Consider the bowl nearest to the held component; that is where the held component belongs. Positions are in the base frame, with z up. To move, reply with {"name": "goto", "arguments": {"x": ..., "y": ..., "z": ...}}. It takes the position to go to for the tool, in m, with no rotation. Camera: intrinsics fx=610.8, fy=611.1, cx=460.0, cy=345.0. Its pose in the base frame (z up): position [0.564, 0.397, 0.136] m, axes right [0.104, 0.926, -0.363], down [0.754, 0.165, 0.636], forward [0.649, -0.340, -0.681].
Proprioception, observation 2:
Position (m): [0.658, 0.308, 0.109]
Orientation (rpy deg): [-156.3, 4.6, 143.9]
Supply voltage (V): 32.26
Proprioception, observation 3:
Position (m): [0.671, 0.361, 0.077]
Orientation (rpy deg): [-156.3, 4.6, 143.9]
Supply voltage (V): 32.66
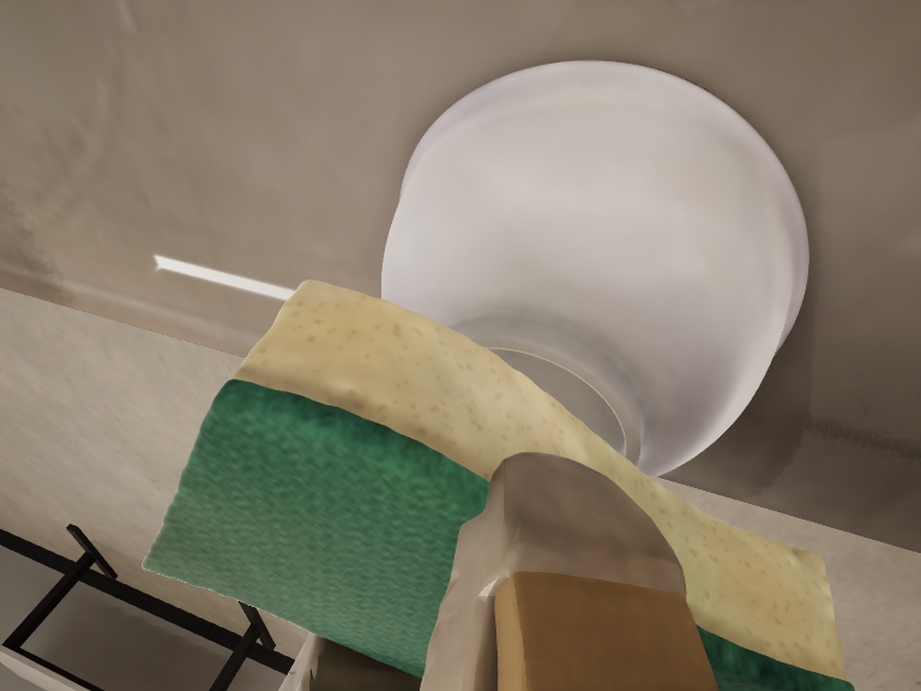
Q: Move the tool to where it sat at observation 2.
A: {"name": "goto", "arguments": {"x": 0.658, "y": 0.308, "z": 0.109}}
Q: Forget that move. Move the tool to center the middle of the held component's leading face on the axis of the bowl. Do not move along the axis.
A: {"name": "goto", "arguments": {"x": 0.675, "y": 0.361, "z": 0.077}}
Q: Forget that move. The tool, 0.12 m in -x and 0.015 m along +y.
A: {"name": "goto", "arguments": {"x": 0.551, "y": 0.376, "z": 0.077}}
